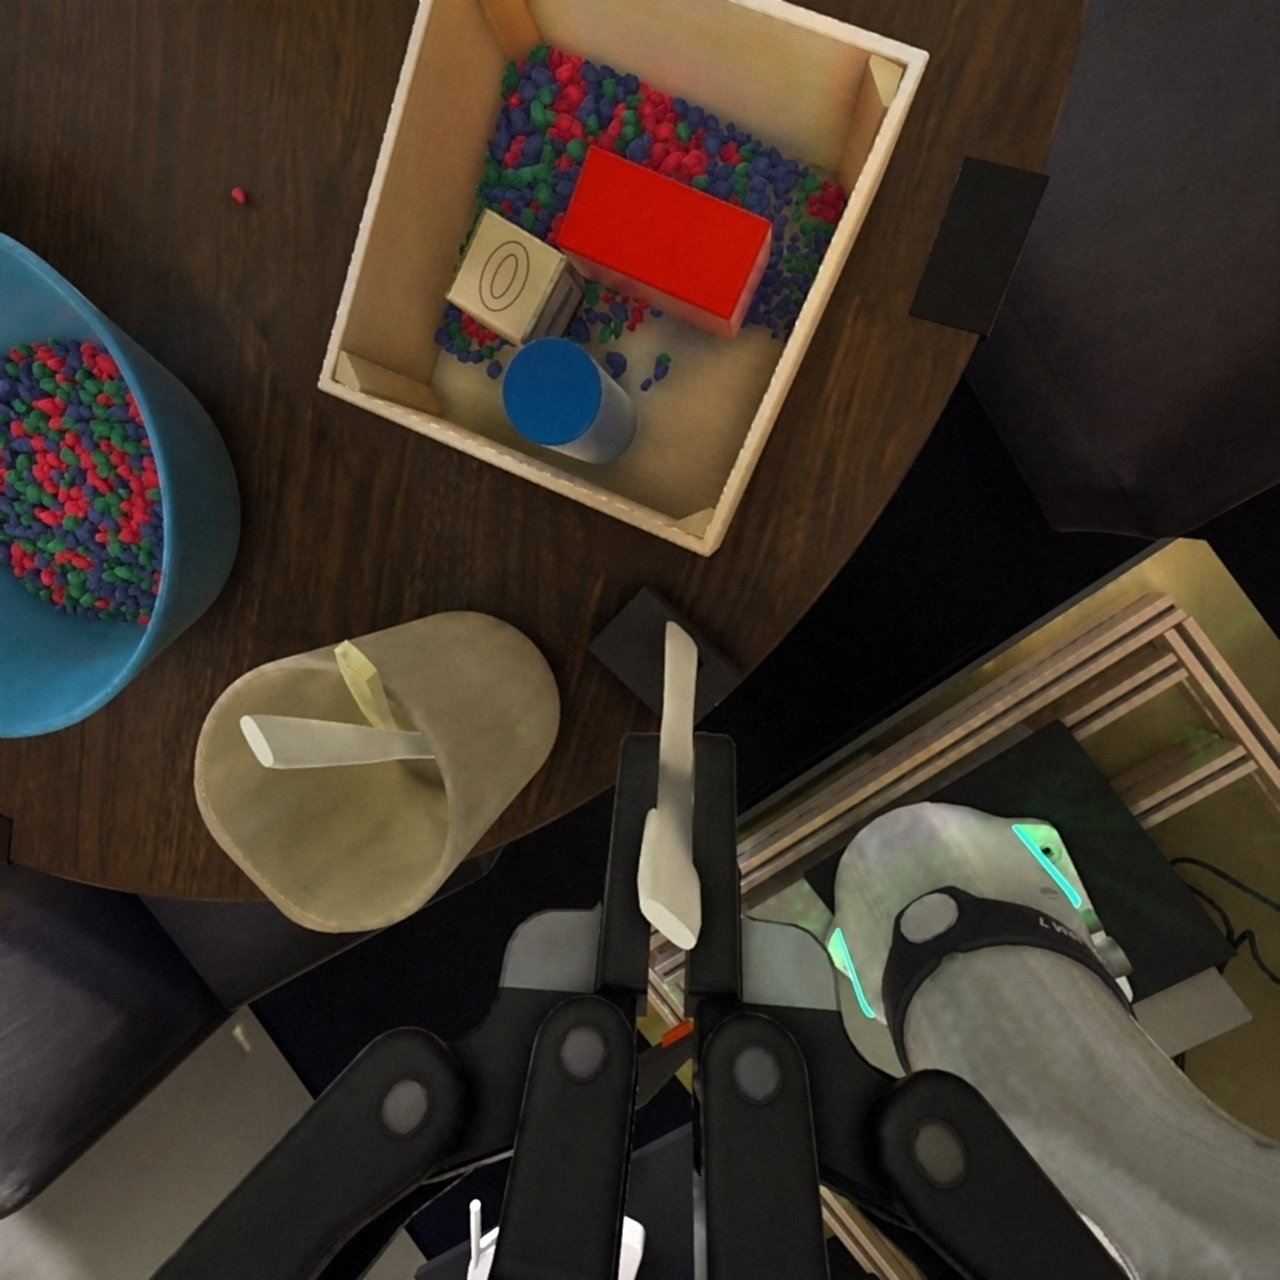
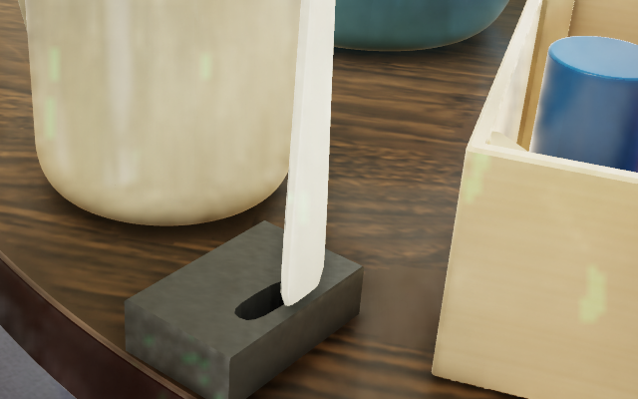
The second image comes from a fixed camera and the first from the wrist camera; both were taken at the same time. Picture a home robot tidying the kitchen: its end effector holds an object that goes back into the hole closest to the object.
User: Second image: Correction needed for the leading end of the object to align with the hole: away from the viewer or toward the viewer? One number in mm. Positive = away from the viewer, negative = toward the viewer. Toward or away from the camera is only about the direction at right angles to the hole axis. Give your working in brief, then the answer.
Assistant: The second image: leading end at (301,293), hole at (268,299)
The first image: leading end at (682,633), hole at (682,653)
Let g be the gap along the axis, d the offset away from the second image's camera, and s the offset to the right in the second image
s ≈ 7.8 mm
In the second image it looks 2.0 mm out along the axis: 0.82 g + 0.58 d - 0.01 s = 2.0
In the first image it looks -3.5 mm across the axis (right is positive): -0.95 d - 0.32 s = -3.5
Solving: g = 1.8 mm, d = 1.1 mm
Answer: -1.1

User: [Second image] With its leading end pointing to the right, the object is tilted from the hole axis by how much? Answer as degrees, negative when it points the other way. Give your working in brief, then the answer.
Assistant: Leading end at (301,293)
50 mm back along its center line: (311,109)
If it were straight, that would be at (316,99)
The difference has a component of 3.7 px to the left
At about 4.74 px/mm, that's 3.7 / 4.74 = 0.8 mm
Its tail end leans asin(0.8 / 50) = 1° that way, so its leading end points to the right
Answer: 1

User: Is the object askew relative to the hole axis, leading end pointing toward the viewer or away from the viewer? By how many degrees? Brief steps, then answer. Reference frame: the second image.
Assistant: Leading end at (301,293)
50 mm back along its center line: (311,109)
If it were straight, that would be at (316,99)
The difference has a component of 9.3 px toward the viewer
At about 1.96 px/mm, that's 9.3 / 1.96 = 4.7 mm
Its tail end leans asin(4.7 / 50) = 5° that way, so its leading end points away from the viewer
Answer: Away, 5 degrees
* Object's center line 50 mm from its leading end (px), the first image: (680,668)
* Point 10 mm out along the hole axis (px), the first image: (680,659)
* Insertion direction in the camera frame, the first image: [0.17, -0.18, 0.97]
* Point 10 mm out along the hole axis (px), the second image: (270,264)
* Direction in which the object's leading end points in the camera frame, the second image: [-0.05, 0.82, 0.57]
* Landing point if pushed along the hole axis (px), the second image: (301,299)
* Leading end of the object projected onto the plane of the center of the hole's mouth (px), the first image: (682,633)
